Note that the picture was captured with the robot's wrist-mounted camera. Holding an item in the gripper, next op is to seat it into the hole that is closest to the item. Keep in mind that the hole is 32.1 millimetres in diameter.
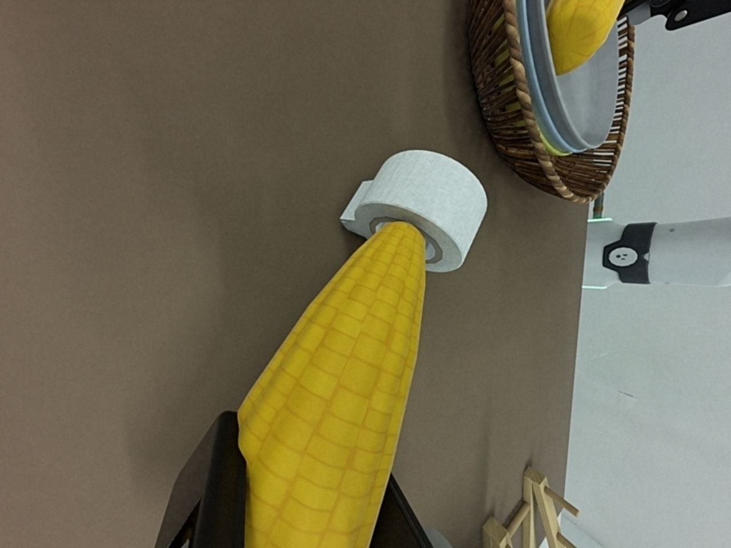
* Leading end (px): (405, 229)
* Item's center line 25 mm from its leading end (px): (382, 282)
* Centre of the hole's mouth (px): (404, 242)

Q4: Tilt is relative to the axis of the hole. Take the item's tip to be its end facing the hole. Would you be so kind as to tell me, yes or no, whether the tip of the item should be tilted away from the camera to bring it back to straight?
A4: No

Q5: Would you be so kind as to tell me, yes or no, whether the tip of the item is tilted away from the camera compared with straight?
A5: Yes
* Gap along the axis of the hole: 2.6 mm
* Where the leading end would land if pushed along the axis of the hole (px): (408, 224)

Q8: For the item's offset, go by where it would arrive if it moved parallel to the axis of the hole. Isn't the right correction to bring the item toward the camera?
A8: No

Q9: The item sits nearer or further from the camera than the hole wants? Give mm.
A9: Nearer, 17.8 mm.

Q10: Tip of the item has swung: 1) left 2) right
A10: 1

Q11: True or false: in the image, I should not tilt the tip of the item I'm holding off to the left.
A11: True
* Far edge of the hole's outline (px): (398, 252)
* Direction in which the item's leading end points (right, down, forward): [0.41, -0.86, 0.31]
